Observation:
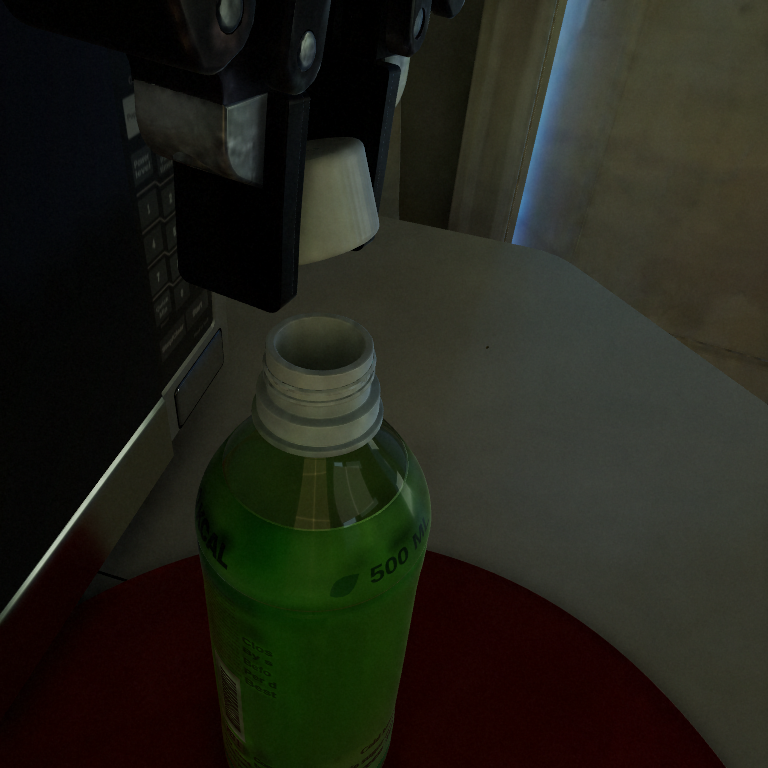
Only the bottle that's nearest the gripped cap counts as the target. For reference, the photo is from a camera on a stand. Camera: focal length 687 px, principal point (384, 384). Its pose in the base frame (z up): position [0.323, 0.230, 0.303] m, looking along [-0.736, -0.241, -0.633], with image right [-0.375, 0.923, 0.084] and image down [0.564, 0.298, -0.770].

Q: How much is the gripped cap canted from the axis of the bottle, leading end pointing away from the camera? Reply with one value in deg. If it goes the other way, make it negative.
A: -13.3
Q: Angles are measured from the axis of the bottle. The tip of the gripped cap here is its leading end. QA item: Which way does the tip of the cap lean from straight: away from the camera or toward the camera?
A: The tip leans 13.3° toward the camera.
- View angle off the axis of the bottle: 53.9°
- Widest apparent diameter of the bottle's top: 109 px
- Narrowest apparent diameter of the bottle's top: 64 px
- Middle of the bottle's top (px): (320, 341)
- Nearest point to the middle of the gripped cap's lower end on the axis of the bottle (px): (323, 230)
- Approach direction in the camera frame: [-0.08, 0.77, 0.63]
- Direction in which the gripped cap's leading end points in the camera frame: [0.18, 0.87, 0.45]
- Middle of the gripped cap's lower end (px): (305, 244)
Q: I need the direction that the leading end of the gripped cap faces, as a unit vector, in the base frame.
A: [0.09, 0.32, -0.94]
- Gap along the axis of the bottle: 28.2 mm
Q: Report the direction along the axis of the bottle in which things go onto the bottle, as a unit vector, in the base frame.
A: [0.00, 0.00, -1.00]
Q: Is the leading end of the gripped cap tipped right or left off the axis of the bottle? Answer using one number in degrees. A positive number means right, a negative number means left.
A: 14.3
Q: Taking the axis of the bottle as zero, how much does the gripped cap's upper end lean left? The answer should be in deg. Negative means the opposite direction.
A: 14.3
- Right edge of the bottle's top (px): (374, 343)
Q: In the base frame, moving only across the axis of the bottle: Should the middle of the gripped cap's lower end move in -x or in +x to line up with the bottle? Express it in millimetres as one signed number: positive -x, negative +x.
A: 7.2
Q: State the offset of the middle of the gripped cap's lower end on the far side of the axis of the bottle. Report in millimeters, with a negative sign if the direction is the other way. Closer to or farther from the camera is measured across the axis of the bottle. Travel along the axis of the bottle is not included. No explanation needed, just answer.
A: -6.3
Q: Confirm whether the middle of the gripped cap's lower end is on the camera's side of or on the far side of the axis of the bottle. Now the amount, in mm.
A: Camera's side, 6.3 mm
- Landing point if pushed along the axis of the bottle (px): (304, 358)
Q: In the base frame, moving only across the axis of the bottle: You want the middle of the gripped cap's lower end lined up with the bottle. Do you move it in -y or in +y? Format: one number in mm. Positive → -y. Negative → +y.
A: -0.4
